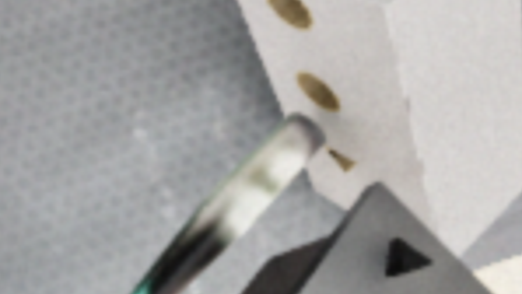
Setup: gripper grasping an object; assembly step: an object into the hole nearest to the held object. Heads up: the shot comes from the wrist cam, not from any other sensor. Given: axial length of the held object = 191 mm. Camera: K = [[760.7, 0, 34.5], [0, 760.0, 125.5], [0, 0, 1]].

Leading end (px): [306, 129]
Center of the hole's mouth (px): [317, 91]
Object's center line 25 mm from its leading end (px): [238, 198]
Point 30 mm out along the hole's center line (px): [230, 178]
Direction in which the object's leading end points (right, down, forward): [0.72, -0.64, 0.24]
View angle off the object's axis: 62°
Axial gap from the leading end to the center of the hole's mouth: 8 mm
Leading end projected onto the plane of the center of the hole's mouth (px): [328, 108]
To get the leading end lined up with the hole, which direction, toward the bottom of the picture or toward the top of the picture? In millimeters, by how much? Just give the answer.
Up, 4 mm
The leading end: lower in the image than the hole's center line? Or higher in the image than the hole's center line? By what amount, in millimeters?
Lower, 4 mm
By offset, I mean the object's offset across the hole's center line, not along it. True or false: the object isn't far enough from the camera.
False
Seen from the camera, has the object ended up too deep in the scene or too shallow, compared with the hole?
Too deep
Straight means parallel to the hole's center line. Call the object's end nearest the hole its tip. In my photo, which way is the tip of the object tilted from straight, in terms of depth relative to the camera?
Away from the camera
